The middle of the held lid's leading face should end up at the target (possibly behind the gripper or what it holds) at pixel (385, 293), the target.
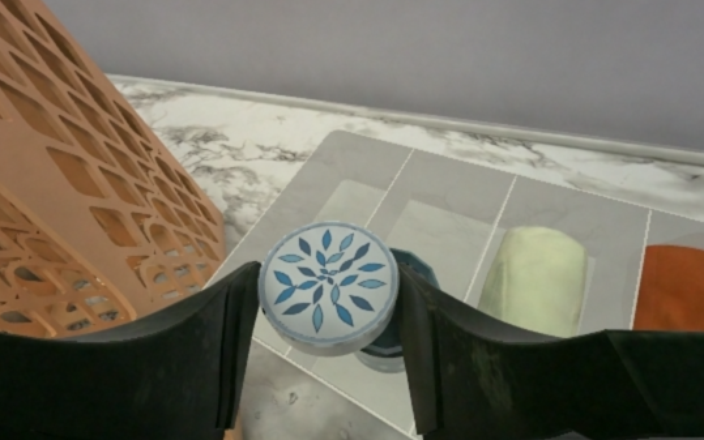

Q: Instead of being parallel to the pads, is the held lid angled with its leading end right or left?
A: Right
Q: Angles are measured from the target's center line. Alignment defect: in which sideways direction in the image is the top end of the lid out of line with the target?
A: Right
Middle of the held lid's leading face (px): (330, 290)
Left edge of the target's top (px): (333, 307)
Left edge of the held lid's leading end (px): (266, 305)
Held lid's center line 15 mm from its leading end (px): (327, 276)
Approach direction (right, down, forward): [0.15, 0.49, 0.86]
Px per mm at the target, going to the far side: 1.8
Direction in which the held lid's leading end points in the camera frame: [0.05, 0.54, 0.84]
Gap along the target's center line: 14.3 mm
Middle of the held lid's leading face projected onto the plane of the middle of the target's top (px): (335, 301)
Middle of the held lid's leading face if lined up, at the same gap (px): (384, 281)
